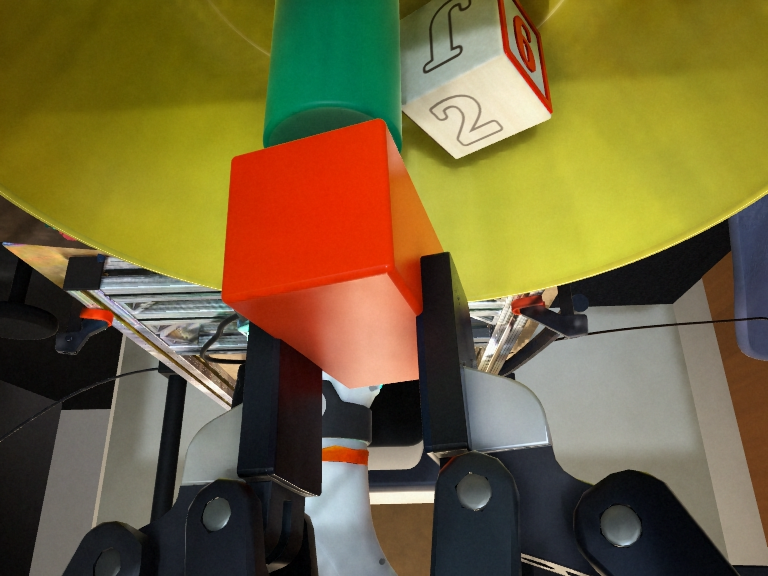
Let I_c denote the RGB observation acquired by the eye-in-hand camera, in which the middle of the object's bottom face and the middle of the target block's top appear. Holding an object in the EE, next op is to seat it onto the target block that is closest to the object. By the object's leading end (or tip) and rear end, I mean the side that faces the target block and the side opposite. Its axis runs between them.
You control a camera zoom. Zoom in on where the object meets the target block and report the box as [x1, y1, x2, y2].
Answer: [130, 30, 510, 410]
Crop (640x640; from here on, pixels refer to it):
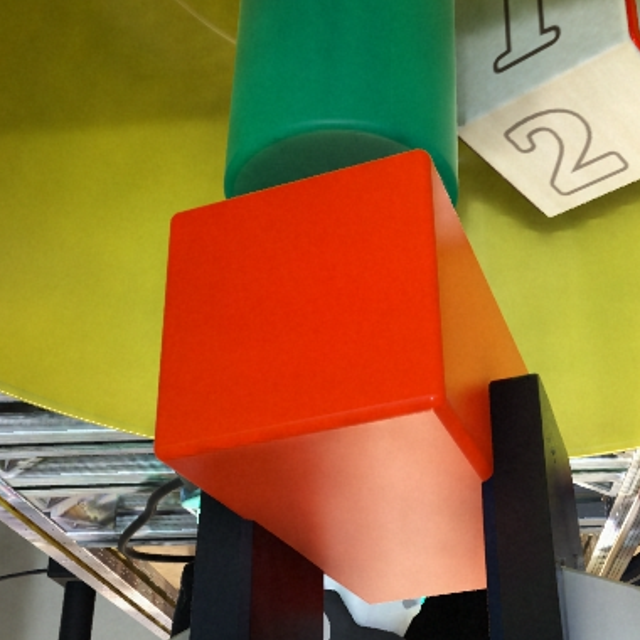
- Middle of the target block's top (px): (341, 205)
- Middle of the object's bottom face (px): (386, 315)
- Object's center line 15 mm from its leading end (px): (391, 419)
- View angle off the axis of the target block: 54°
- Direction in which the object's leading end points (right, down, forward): [-0.06, -0.91, 0.42]

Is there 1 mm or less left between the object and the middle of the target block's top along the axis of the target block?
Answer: No
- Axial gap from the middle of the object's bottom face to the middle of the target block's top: 8.5 mm
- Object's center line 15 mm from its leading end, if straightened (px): (386, 421)

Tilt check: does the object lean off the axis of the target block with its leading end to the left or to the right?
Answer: Left

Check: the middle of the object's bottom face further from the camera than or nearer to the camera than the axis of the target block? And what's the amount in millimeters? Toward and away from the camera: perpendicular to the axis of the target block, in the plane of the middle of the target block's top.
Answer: 11.7 mm further

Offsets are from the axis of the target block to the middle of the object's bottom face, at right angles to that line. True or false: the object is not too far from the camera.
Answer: False

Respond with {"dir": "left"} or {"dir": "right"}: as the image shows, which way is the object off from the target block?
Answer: {"dir": "right"}

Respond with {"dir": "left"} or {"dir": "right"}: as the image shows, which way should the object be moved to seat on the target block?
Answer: {"dir": "left"}

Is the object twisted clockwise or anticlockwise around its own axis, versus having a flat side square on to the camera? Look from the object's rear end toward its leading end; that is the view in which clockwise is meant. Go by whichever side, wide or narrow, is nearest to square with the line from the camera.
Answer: Anticlockwise

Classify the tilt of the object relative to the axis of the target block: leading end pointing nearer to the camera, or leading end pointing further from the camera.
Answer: Further
